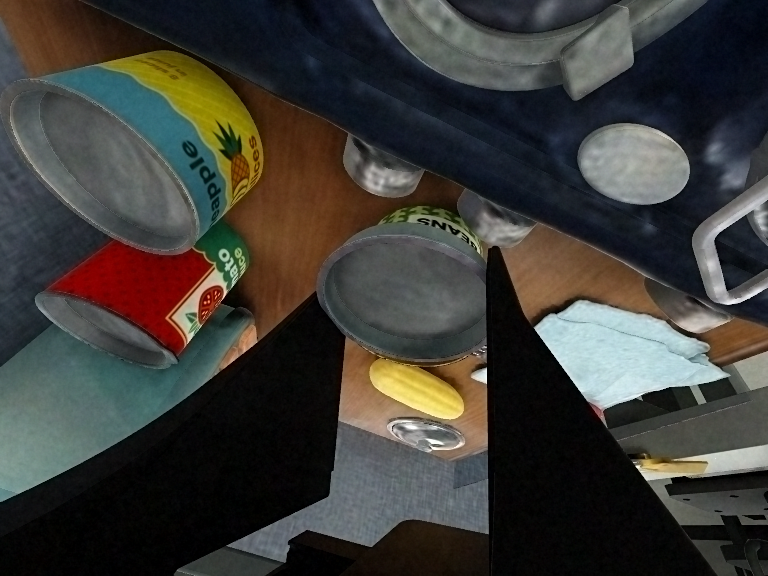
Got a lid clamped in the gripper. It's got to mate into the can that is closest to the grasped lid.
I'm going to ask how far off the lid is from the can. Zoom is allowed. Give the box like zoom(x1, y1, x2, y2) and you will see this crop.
zoom(230, 0, 650, 420)
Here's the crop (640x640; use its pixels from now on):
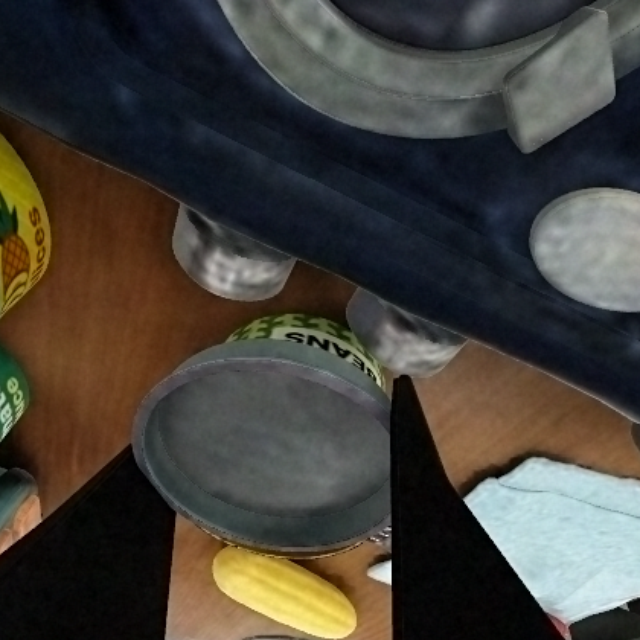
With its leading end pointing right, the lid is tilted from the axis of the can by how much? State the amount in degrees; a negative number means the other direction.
0
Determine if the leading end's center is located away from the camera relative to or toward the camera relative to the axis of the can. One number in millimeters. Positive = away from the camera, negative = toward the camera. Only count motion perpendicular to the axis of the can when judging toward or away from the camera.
-29
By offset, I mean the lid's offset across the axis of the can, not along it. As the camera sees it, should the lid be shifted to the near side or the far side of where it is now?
the far side
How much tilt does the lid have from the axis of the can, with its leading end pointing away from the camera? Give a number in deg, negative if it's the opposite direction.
0
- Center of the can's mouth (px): [271, 502]
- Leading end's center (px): [273, 441]
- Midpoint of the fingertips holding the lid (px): [264, 412]
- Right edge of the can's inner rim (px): [375, 525]
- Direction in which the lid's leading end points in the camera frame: [0.21, -0.71, 0.67]
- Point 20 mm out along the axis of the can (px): [259, 564]
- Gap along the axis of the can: 3 mm
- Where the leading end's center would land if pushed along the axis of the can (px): [275, 433]
